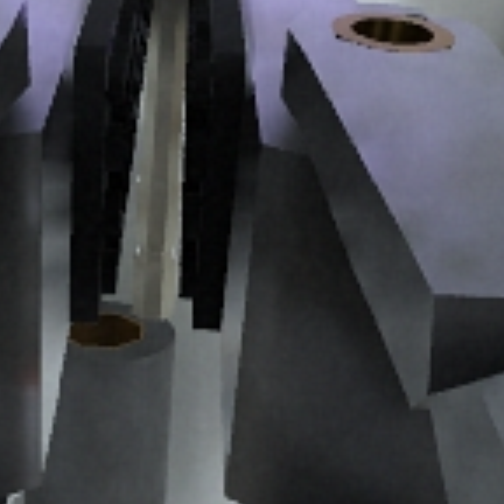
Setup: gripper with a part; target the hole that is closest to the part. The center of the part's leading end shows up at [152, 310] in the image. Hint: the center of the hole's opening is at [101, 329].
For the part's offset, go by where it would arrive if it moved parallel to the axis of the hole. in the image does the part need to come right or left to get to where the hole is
left

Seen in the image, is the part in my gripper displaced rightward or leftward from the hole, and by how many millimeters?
Rightward, 7.2 mm

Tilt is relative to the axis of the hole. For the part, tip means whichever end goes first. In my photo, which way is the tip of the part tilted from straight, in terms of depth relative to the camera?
Away from the camera

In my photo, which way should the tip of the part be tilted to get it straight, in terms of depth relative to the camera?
Toward the camera

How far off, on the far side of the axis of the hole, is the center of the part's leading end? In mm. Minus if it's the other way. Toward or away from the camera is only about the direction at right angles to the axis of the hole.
-2.8

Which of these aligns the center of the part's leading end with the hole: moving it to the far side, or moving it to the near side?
far side

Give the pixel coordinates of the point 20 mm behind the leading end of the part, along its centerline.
[159, 179]

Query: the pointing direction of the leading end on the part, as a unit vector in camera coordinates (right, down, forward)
[-0.06, 0.95, 0.32]

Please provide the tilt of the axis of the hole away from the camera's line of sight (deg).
66

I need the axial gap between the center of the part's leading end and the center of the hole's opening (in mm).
4.5

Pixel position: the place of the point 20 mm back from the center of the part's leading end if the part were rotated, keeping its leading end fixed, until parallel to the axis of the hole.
[159, 176]

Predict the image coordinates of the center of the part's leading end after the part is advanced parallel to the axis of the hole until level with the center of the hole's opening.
[150, 339]
